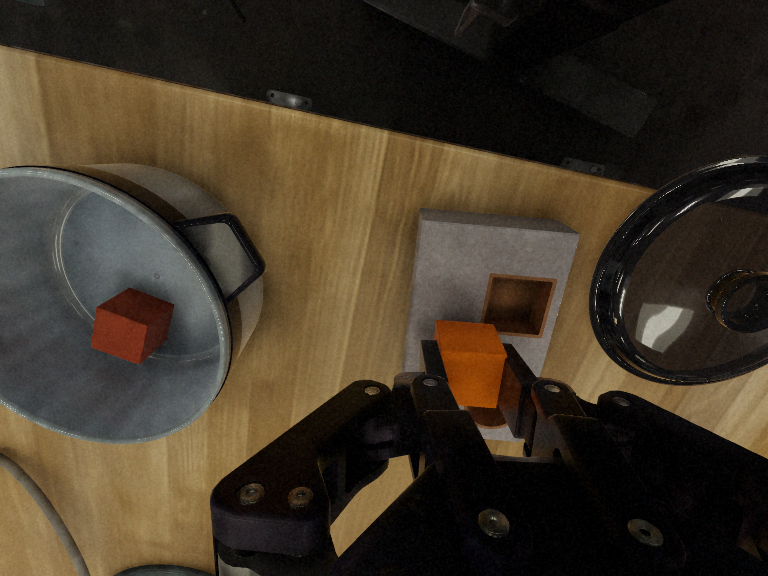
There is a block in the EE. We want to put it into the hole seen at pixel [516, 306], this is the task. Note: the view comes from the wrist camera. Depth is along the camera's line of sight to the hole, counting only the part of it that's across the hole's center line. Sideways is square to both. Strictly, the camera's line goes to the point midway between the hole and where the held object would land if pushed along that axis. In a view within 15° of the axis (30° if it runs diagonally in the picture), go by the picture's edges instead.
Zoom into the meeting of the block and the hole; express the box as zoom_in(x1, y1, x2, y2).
zoom_in(300, 150, 620, 470)
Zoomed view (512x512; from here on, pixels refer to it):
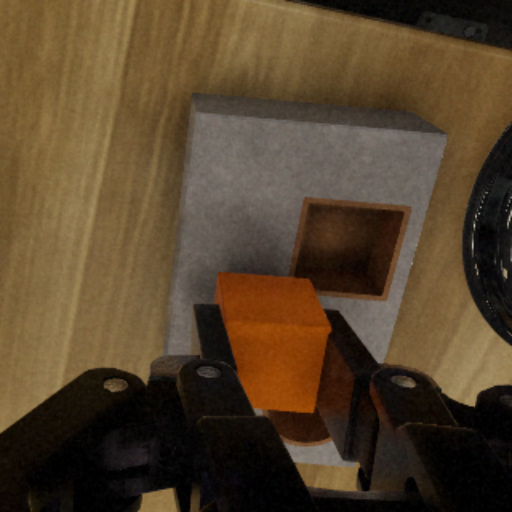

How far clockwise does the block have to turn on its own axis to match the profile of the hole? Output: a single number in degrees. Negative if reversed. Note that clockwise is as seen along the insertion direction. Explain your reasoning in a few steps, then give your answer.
Across its leading end, its midline runs from [212, 311] to [302, 318]
Matched to the hole, that would run from [212, 310] to [302, 318]
So it's rolled about 1° counterclockwise
So: 1

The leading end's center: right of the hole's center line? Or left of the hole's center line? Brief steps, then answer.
Leading end at [257, 314], hole at [346, 250]
Gap along the axis ≈ 9.7 mm
Pushed straight in, it lands at [253, 297]
Its miss has a component of 104.5 px left
Scale that way ≈ 3.44 px/mm
Offset = 104.5 / 3.44 = 30.4 mm
So: left

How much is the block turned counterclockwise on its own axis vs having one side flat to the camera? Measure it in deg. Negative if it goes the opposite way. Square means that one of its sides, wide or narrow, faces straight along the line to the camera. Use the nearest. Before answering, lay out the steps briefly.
Across its leading end, its midline runs from [212, 311] to [302, 318]
Square to the camera, that would run from [213, 324] to [302, 304]
So it's rolled about 20° clockwise
So: -20

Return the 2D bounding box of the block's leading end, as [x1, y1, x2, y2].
[207, 270, 310, 356]

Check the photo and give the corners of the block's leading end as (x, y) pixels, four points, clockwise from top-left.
[217, 270], [310, 277], [295, 356], [207, 349]

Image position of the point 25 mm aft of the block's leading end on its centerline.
[270, 366]

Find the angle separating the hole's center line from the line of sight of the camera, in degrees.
30°

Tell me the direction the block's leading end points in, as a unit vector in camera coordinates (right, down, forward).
[0.05, -0.38, 0.92]

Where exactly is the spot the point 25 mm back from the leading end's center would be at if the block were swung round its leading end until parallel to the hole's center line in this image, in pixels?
[271, 366]

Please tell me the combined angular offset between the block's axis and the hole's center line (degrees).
0°

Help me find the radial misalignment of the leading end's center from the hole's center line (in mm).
30.6 mm
